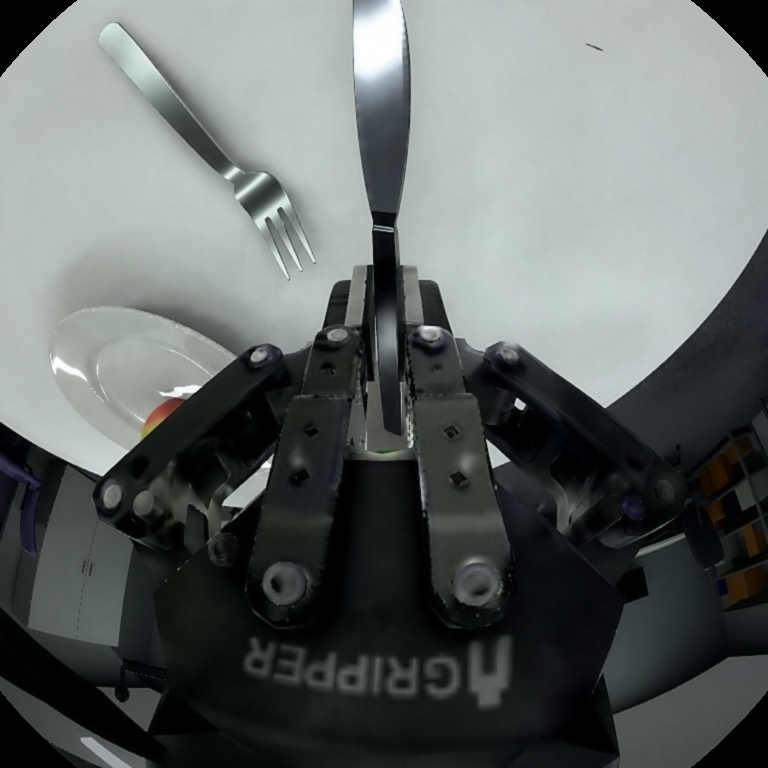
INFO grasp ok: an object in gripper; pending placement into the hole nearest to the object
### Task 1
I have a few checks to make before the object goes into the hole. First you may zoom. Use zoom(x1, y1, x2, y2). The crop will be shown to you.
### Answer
zoom(330, 360, 450, 480)
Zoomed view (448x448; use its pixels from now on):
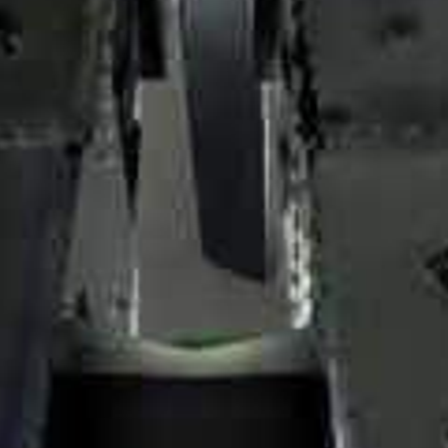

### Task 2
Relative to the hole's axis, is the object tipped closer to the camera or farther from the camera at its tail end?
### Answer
farther

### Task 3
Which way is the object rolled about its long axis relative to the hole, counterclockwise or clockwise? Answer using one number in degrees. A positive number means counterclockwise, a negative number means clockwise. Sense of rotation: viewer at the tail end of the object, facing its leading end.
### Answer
-29.3

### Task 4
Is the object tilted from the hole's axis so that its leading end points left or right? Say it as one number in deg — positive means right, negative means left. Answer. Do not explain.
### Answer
0.9

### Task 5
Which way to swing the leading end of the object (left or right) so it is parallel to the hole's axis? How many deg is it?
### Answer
0.9° left

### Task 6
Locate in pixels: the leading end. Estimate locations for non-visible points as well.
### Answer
(239, 266)

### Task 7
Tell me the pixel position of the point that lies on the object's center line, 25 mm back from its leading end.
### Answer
(236, 153)

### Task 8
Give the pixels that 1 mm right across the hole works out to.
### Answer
6.1

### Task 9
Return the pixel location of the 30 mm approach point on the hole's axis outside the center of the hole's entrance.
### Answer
(213, 257)

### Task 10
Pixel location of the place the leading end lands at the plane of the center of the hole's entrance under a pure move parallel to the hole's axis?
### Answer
(239, 354)
